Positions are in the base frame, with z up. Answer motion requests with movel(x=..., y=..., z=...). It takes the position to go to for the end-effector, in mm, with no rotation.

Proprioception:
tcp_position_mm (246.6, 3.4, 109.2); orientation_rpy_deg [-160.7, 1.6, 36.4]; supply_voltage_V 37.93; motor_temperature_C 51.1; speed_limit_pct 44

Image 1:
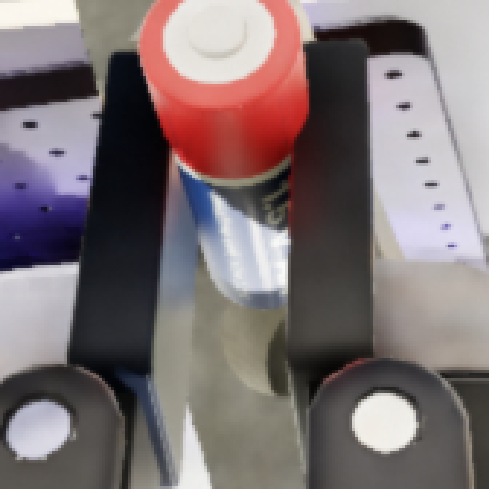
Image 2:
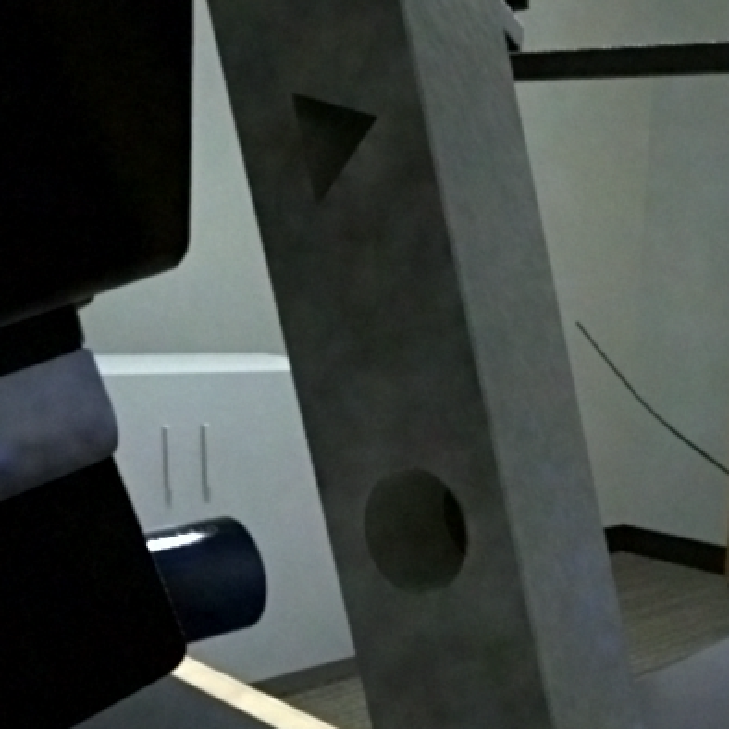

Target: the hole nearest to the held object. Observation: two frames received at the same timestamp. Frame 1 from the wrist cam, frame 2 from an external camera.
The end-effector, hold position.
movel(x=246.6, y=3.4, z=109.2)
